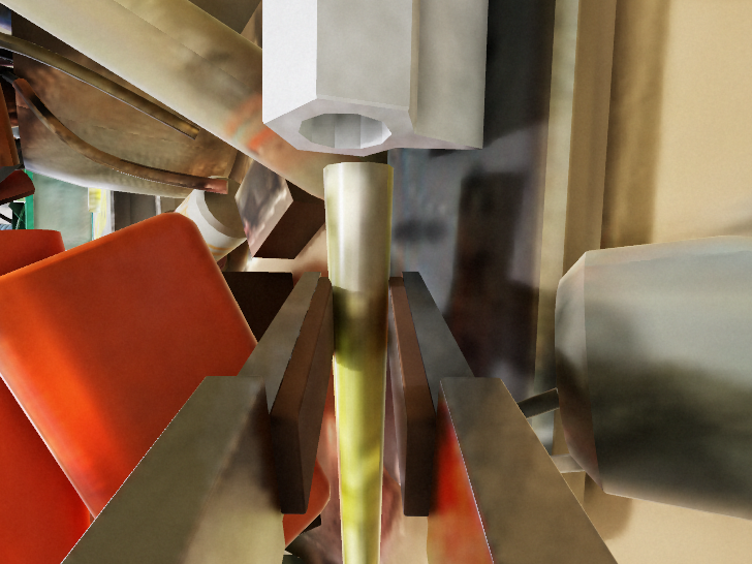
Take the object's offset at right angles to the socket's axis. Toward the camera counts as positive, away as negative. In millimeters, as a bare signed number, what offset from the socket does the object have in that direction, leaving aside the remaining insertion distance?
2
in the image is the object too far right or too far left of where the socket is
too far right
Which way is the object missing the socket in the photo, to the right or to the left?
It's missing it to the right.
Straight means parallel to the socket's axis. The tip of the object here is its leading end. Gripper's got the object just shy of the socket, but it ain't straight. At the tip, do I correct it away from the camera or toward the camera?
Away
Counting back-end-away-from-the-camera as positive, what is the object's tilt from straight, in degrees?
6 degrees
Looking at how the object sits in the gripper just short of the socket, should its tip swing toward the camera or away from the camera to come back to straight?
Its tip should swing 6° away from the camera.
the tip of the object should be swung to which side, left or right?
right
